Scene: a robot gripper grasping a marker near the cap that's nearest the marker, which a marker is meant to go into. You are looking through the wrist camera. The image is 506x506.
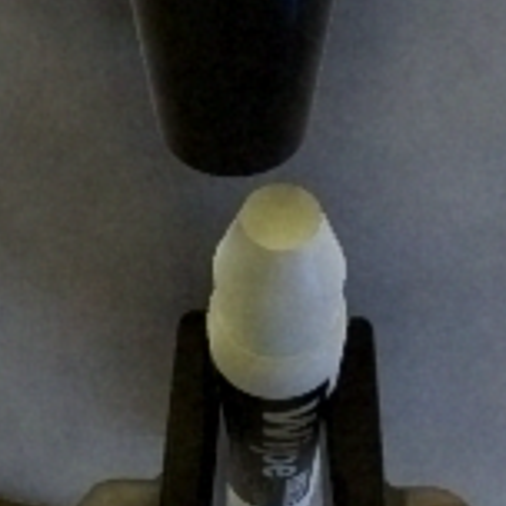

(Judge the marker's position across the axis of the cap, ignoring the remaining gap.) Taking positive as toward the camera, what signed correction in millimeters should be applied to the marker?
-8.1 mm

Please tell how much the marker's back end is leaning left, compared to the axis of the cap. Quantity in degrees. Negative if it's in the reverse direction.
-1

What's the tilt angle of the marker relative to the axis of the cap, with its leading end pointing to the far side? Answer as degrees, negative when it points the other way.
-4

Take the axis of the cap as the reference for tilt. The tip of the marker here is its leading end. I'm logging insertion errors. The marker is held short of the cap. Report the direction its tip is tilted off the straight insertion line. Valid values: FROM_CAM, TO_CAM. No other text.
TO_CAM
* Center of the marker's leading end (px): [281, 215]
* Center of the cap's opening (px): [233, 120]
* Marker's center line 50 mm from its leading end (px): [273, 395]
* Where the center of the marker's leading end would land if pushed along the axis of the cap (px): [283, 182]
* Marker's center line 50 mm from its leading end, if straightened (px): [267, 417]
